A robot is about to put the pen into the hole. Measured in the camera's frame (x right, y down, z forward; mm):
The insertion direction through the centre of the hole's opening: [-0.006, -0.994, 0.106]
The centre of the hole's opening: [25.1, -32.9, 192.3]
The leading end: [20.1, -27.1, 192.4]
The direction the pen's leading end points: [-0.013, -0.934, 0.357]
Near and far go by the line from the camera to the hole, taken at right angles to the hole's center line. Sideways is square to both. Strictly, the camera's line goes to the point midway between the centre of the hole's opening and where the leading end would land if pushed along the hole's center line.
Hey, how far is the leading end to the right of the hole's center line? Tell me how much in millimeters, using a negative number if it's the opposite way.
-5.1

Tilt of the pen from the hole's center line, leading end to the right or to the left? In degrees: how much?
2° left

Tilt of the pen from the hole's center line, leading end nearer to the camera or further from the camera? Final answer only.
Further
